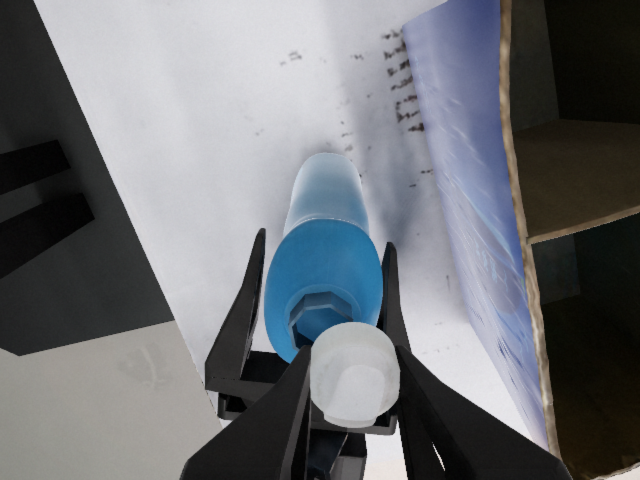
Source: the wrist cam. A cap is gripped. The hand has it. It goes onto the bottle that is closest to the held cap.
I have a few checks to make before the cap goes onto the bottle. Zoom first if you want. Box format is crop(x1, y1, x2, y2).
crop(230, 270, 420, 460)
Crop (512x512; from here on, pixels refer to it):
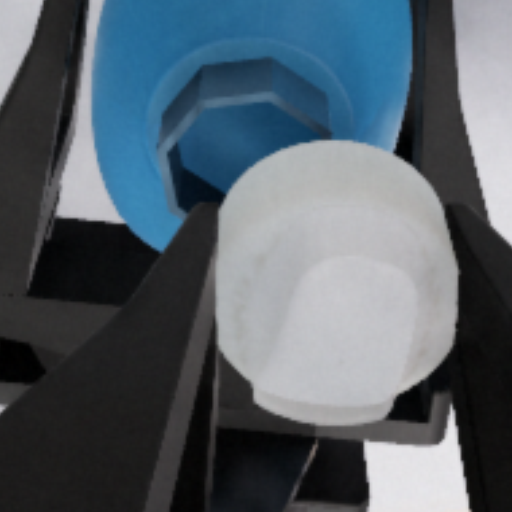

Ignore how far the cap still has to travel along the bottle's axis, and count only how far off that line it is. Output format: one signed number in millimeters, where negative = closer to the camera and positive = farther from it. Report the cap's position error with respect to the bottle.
5

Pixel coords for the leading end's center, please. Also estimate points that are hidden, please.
(330, 239)

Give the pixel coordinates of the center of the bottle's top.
(247, 171)

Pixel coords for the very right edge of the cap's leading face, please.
(447, 237)

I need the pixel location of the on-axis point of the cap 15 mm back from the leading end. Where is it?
(336, 314)

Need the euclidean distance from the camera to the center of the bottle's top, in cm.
17.3 cm

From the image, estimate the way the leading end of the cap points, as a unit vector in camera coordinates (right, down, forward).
[0.02, -0.38, 0.93]

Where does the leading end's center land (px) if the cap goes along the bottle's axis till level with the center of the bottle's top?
(327, 200)
